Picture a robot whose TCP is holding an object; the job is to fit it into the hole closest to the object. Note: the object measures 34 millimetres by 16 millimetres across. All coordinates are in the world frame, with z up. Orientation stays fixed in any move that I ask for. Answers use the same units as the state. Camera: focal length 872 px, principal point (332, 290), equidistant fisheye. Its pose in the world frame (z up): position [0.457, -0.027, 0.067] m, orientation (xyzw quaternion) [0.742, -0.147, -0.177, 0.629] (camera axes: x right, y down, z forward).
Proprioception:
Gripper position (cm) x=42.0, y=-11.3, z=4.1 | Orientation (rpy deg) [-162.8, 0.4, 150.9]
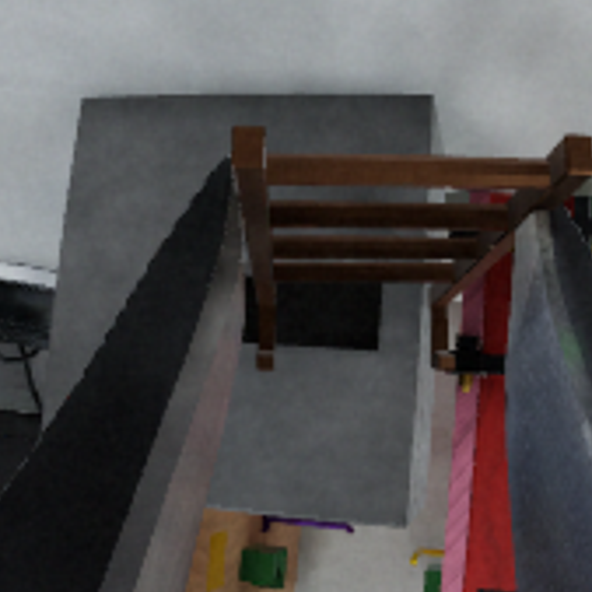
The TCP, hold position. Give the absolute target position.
x=42.0, y=-11.3, z=4.1
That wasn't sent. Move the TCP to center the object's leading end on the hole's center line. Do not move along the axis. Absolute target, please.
x=40.6, y=-10.9, z=3.5
